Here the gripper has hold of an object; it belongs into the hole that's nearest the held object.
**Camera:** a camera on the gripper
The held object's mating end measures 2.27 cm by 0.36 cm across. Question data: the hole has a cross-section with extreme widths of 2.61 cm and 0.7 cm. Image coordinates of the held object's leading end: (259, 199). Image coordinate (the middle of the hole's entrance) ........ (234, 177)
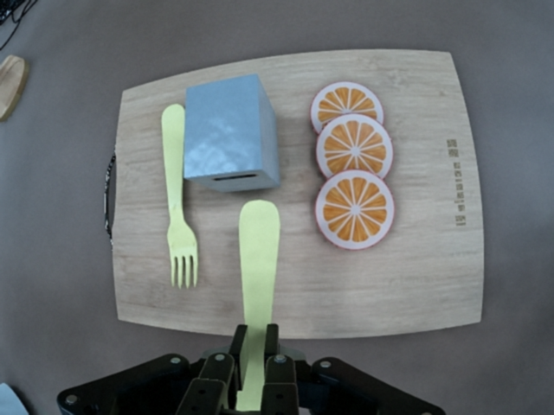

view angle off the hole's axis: 78 deg
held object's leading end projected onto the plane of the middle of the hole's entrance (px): (257, 172)
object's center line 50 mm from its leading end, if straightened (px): (265, 289)
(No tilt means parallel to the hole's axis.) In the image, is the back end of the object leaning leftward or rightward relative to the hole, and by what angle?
Leftward, 3°
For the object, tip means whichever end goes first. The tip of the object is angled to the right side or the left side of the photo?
It is angled to the right side.
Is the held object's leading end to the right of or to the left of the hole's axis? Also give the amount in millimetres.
right, 13.5 mm
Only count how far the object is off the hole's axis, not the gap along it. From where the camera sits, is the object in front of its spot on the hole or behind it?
in front
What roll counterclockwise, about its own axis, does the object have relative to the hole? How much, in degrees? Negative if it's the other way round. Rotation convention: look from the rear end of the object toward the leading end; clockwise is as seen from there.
-9
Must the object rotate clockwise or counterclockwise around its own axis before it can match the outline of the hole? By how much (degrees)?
counterclockwise, 9 deg
